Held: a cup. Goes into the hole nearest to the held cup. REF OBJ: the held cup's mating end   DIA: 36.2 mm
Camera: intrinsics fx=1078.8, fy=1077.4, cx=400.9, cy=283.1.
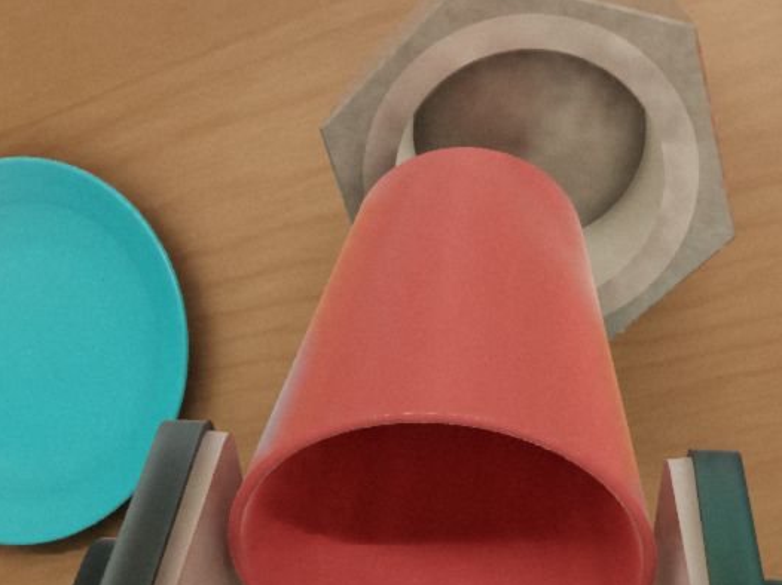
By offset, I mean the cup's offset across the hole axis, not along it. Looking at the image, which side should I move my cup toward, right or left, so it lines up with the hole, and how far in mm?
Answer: Right, 7.7 mm
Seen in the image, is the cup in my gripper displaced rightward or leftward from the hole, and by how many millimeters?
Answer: Leftward, 7.7 mm
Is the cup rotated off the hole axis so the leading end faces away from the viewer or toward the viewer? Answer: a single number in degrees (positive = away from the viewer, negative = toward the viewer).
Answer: -15
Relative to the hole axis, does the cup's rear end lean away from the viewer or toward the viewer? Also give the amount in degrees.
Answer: Away, 15 degrees
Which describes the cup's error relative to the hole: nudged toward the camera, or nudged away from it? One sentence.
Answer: It's nudged away from the camera.
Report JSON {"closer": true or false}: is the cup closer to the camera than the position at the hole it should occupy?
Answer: {"closer": false}
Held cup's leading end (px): [467, 244]
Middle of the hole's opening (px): [528, 182]
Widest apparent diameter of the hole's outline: 270 px
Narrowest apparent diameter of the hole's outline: 255 px
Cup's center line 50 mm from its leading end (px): [440, 539]
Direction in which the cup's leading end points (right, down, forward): [0.10, -0.62, 0.78]
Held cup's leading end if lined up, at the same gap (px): [528, 205]
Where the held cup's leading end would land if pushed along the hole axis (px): [470, 220]
